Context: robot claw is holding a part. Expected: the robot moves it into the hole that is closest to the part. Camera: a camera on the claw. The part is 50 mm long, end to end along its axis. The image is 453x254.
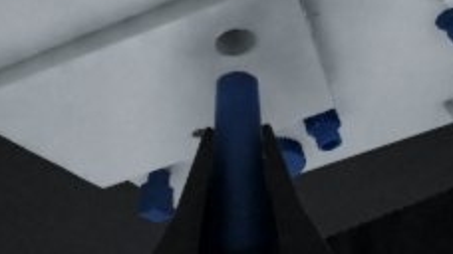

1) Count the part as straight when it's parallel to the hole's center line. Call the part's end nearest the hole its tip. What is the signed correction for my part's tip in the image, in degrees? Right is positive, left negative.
-7°
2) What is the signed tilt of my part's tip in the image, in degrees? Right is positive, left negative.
7°
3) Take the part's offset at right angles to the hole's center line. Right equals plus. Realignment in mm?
2 mm
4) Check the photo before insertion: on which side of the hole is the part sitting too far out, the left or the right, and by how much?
The left, 2 mm
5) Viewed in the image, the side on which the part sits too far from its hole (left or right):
Left
